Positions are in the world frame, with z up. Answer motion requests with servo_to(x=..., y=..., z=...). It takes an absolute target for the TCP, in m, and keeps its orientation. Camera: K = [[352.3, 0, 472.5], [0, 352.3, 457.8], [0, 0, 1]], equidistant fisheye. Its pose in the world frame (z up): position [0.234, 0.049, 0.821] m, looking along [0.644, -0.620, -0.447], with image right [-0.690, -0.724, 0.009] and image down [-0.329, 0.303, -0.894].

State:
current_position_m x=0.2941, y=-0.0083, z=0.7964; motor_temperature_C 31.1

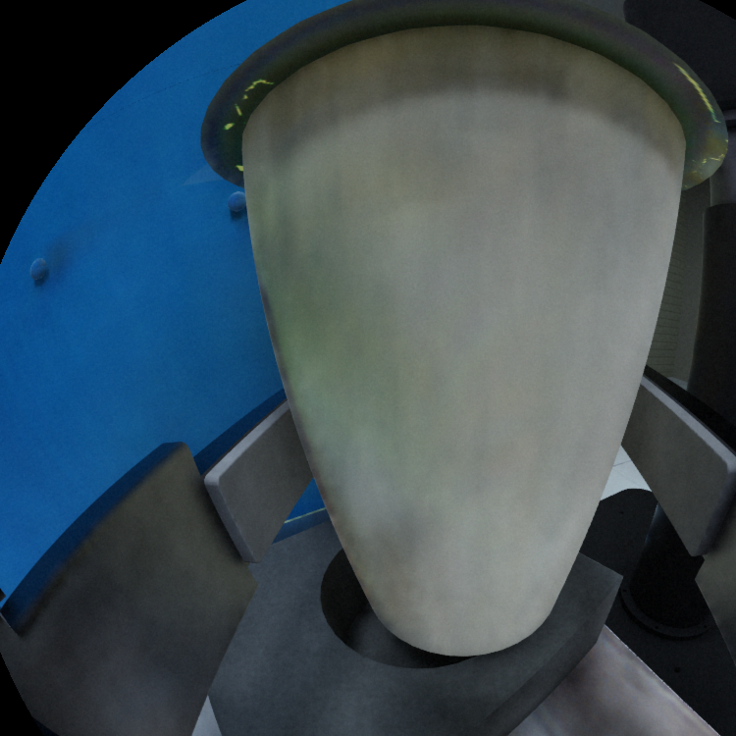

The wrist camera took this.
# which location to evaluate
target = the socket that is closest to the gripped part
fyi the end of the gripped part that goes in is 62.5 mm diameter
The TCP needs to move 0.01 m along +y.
servo_to(x=0.2941, y=0.0017, z=0.7964)
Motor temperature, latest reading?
31.1 C
